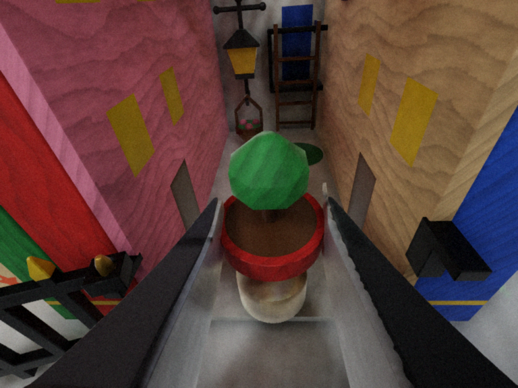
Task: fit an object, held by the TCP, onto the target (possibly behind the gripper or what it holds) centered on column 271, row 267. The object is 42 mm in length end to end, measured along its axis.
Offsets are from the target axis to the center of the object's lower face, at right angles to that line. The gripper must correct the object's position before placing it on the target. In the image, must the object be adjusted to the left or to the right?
To the left
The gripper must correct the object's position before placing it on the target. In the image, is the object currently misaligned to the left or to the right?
To the right
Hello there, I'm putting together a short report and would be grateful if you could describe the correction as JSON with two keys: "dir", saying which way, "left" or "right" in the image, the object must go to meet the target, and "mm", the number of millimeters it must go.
{"dir": "left", "mm": 0.6}
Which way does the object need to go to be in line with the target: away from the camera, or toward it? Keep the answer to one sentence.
It needs to go toward the camera.
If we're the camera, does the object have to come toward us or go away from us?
toward us
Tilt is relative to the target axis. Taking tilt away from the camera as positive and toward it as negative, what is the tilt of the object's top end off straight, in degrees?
-5.6°
